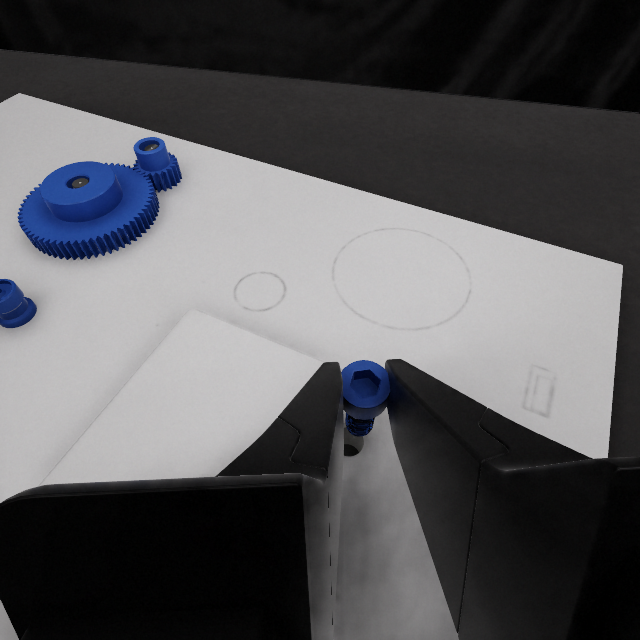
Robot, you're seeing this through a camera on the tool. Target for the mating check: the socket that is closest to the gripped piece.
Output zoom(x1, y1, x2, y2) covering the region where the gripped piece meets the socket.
zoom(270, 350, 390, 470)
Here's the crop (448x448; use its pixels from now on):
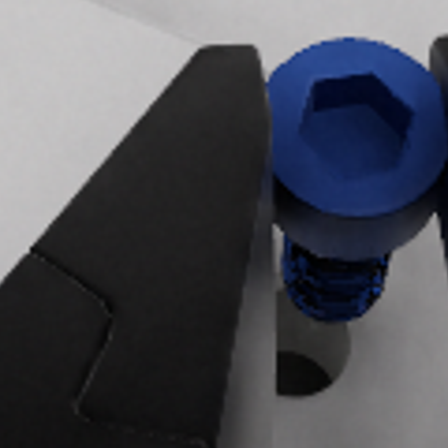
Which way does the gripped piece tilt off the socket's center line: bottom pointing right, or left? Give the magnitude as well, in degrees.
0 degrees
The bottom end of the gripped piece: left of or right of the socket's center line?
right
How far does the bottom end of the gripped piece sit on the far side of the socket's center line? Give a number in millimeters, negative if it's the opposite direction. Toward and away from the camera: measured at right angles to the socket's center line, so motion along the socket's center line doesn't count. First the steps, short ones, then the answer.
Bottom at [332, 272], socket at [293, 341]
Gap along the axis ≈ 5.5 mm
Pushed straight in, it lands at [328, 299]
Its miss has a component of 46.9 px farther from the camera
Scale that way ≈ 11.58 px/mm
Offset = 46.9 / 11.58 = 4.1 mm
Final answer: 4.1
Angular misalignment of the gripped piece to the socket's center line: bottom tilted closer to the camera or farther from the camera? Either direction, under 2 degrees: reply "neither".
farther
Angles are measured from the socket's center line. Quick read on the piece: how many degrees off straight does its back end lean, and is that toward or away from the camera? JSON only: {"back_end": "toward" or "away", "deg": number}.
{"back_end": "toward", "deg": 4}
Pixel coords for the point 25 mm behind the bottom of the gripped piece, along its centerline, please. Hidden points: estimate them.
[351, 144]
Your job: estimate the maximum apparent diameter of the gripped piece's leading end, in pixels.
106 px
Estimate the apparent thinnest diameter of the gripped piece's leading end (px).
99 px
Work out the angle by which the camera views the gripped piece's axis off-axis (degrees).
20 degrees
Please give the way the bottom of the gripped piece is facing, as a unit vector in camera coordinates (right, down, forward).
[0.03, 0.55, 0.84]
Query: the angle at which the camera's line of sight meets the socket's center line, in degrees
22 degrees
